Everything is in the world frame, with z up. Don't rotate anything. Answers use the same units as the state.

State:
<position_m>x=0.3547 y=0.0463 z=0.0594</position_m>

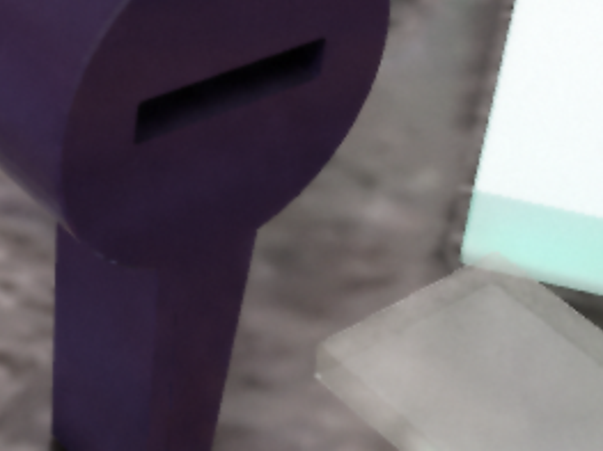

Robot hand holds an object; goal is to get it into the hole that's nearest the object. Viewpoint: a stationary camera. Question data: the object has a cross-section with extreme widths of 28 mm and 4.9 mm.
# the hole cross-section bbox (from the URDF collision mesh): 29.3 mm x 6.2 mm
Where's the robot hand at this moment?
x=0.3547 y=0.0463 z=0.0594
